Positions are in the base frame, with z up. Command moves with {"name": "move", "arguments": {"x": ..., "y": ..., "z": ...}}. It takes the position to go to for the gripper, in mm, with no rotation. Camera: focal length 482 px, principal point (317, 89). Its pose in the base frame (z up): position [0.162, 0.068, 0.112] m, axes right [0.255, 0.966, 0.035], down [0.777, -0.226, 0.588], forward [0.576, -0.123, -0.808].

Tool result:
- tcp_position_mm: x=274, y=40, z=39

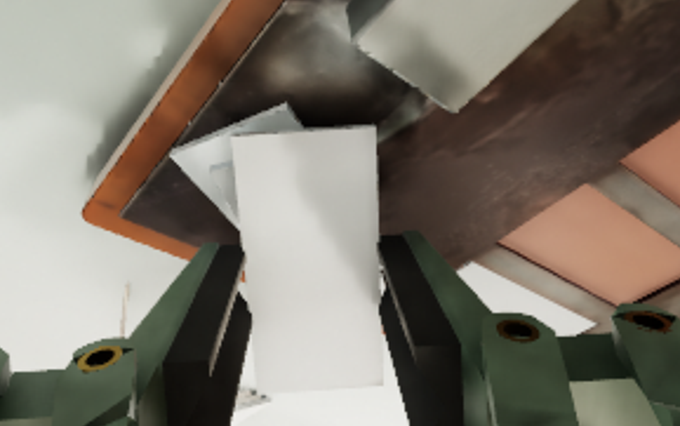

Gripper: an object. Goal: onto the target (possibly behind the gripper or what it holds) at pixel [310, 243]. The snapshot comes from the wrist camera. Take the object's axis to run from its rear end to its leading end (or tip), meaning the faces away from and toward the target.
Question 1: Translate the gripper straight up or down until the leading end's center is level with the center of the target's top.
{"name": "move", "arguments": {"x": 274, "y": 40, "z": 23}}
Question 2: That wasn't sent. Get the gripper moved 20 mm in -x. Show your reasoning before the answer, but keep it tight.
Now at x=274, y=40, z=39
Move by x=-20, y=0, z=0
x: 274 - 20 = 254
y: 40 + 0 = 40
z: 39 + 0 = 39
=> {"name": "move", "arguments": {"x": 254, "y": 40, "z": 39}}
